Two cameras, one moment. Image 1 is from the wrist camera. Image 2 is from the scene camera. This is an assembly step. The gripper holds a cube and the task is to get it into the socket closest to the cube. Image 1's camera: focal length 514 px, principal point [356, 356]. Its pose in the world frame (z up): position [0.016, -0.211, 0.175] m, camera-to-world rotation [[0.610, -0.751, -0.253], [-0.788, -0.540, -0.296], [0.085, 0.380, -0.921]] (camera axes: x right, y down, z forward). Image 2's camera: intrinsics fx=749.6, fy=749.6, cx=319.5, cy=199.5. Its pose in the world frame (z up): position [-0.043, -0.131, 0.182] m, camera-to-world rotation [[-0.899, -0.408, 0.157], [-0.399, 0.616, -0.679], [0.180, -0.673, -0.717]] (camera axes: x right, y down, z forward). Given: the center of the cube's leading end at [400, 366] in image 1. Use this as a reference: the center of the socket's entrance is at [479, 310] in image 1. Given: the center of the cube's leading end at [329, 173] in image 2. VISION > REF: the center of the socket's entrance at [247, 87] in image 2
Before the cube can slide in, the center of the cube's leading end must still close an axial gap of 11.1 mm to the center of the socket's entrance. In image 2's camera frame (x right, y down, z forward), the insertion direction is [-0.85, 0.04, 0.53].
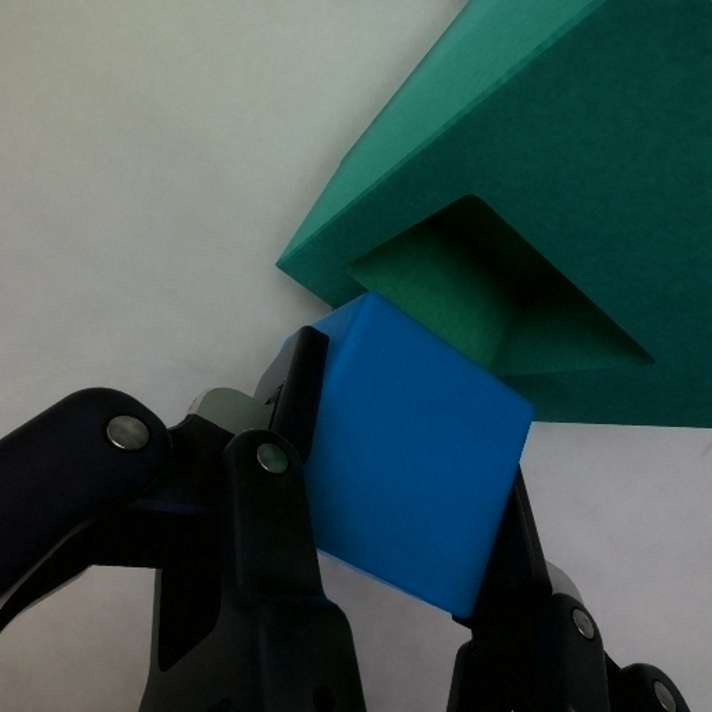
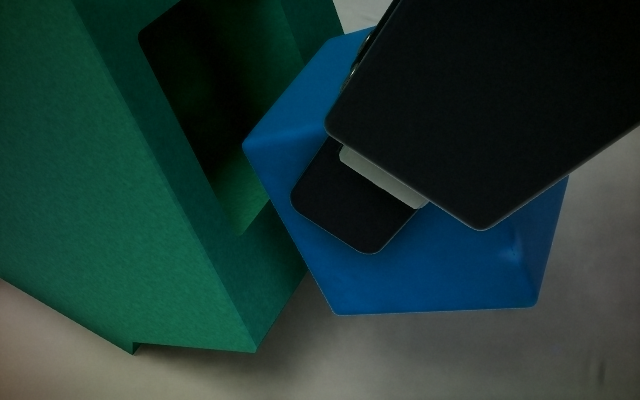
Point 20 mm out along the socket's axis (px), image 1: [441, 388]
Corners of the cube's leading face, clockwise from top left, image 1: [287, 334], [373, 285], [540, 404], [418, 417]
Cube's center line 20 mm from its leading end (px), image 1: [370, 435]
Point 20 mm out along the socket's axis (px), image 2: [319, 76]
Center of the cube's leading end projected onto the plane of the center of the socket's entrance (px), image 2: [291, 176]
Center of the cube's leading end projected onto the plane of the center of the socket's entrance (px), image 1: [418, 330]
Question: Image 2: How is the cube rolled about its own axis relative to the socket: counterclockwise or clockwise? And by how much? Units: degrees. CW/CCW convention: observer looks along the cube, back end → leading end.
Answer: 0.7 degrees counterclockwise
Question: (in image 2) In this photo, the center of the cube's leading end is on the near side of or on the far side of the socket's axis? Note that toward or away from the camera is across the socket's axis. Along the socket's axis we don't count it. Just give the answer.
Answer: Far side
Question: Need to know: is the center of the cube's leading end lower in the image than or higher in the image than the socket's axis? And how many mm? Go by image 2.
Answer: 22.6 mm lower
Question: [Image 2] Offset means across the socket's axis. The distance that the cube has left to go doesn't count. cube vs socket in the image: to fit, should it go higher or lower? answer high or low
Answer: high
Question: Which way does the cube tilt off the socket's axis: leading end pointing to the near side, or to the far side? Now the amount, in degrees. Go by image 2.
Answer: 0.8 degrees to the far side
